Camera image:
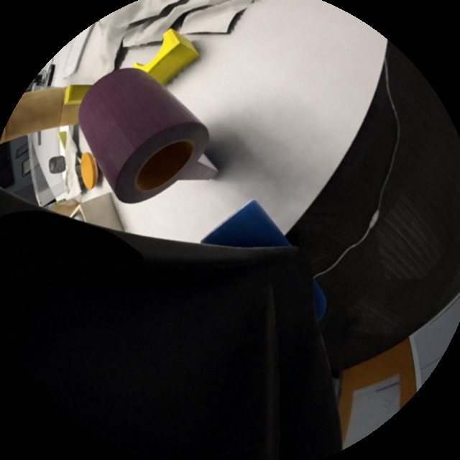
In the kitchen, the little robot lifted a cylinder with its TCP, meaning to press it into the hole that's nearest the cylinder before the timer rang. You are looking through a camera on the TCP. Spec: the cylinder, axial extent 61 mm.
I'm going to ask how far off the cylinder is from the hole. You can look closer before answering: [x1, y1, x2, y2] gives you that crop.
[110, 80, 290, 260]
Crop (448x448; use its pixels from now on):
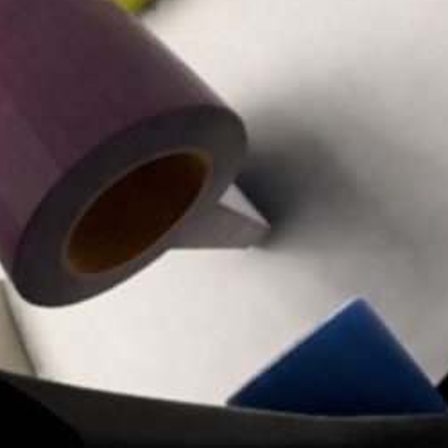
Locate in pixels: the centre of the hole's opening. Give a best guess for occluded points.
(139, 217)
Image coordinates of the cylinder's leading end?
(289, 347)
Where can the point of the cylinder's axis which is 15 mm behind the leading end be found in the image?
(344, 415)
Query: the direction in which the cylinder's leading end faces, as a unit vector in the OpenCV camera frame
[-0.63, -0.77, -0.09]
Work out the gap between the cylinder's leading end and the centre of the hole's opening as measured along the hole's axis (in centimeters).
3.57 cm
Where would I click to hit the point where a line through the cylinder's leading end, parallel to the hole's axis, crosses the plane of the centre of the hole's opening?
(162, 193)
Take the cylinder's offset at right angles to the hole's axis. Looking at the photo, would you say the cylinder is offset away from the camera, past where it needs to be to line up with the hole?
No
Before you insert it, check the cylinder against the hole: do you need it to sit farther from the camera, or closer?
Farther
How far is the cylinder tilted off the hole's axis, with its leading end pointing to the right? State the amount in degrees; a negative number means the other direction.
0
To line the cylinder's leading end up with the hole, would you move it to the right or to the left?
Left
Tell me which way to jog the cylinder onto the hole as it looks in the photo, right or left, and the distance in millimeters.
Left, 6.0 millimeters
